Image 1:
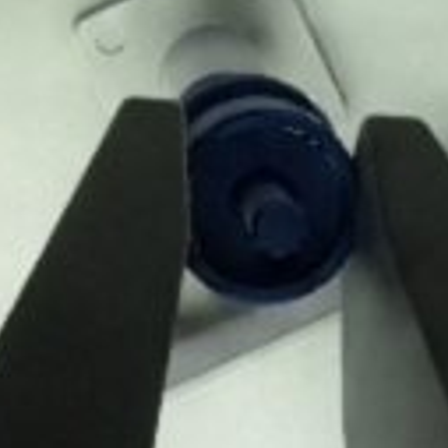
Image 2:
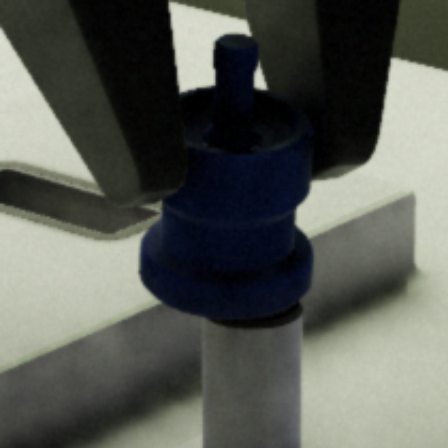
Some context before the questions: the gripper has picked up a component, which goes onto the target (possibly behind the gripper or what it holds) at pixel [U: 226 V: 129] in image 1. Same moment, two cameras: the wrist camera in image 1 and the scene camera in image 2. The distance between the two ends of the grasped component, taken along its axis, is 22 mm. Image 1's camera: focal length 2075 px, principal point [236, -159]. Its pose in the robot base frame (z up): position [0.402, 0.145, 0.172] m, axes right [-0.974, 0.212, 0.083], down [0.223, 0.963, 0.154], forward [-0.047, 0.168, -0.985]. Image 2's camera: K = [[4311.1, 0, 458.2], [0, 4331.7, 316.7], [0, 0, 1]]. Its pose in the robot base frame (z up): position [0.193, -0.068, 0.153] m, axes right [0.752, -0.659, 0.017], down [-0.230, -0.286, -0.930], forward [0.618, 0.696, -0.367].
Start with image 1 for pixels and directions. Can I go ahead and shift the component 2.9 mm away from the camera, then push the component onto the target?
Not yet. That move goes the wrong way. Tilt the component's rear end 3° left and 8° away from the camera, pivoting on its leading end. Shift the component 2.9 mm toward the camera. Then push it straight on.
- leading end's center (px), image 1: [243, 169]
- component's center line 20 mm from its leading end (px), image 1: [276, 223]
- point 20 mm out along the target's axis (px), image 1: [251, 219]
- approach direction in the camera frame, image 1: [-0.08, -0.15, 0.98]
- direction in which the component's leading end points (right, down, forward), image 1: [-0.10, -0.01, 0.99]
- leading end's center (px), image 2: [225, 279]
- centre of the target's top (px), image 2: [251, 304]
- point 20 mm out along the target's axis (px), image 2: [251, 73]
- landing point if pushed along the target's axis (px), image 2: [225, 295]
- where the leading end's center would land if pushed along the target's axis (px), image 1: [241, 163]

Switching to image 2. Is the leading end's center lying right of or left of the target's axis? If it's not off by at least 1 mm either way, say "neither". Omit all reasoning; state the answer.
left

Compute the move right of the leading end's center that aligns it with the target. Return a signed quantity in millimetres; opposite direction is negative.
+2.2
